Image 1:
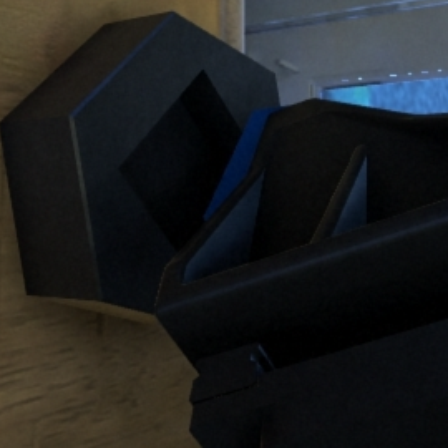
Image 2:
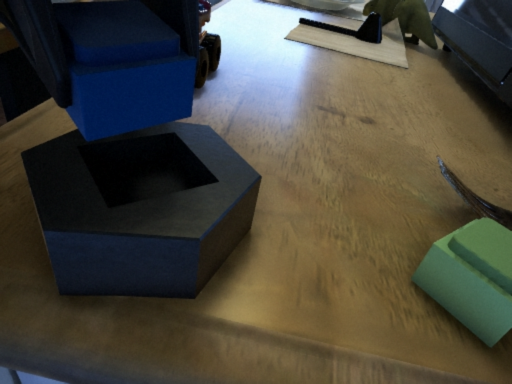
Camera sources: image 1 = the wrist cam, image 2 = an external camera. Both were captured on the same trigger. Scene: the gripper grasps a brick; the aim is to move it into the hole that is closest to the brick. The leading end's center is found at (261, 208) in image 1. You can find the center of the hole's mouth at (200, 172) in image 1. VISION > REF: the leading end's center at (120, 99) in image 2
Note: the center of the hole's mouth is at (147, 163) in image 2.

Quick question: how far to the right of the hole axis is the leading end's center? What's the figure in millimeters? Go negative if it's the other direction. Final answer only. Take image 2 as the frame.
-7.5
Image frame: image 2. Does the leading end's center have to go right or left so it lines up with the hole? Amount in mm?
Right, 7.5 mm
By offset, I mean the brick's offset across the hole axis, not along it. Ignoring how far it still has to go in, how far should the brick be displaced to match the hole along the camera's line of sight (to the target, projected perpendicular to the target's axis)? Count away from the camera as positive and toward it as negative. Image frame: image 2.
-4.7 mm
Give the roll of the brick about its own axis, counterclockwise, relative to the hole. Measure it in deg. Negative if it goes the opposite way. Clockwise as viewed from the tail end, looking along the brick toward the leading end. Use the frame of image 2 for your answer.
5
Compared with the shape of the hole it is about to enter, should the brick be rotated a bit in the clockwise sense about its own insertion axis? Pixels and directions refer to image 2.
Yes
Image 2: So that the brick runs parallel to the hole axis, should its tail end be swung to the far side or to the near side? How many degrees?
Far side, 9°
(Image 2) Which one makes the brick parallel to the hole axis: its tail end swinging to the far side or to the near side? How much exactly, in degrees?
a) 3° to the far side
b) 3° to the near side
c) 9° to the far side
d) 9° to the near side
c
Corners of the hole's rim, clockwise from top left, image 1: (203, 68), (269, 176), (197, 280), (116, 167)
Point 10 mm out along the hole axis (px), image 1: (230, 171)
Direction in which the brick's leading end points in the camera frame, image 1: [-0.88, 0.15, 0.44]
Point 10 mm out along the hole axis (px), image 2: (146, 138)
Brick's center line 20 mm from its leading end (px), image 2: (115, 35)
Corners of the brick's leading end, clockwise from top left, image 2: (46, 82), (145, 67), (191, 117), (85, 142)
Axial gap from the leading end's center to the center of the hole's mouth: 20.8 mm
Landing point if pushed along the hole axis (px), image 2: (123, 156)
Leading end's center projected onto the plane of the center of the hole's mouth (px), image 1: (196, 209)
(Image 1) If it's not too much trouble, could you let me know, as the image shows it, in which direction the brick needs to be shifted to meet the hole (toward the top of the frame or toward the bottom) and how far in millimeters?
Toward the top of the frame, 8.8 mm
